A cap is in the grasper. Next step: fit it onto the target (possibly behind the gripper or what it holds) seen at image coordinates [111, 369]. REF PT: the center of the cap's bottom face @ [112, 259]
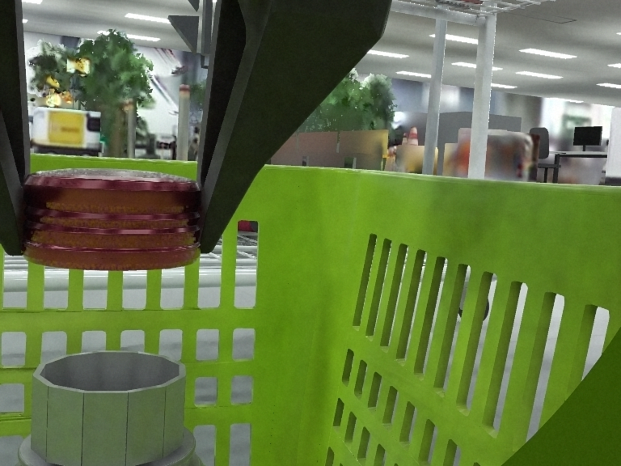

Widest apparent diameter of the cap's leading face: 178 px
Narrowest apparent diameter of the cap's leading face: 25 px
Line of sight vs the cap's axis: 82°
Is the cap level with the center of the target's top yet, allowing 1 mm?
No
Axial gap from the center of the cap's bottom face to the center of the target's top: 24.2 mm
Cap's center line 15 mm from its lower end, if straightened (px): [114, 193]
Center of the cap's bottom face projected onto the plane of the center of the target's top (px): [109, 363]
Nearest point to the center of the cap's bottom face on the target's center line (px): [115, 262]
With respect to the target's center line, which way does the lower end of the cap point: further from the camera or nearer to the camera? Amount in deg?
0°
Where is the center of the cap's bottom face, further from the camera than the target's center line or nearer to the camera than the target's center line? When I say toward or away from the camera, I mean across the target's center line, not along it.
Further
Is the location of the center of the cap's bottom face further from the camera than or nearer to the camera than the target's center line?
Further
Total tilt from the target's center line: 0°
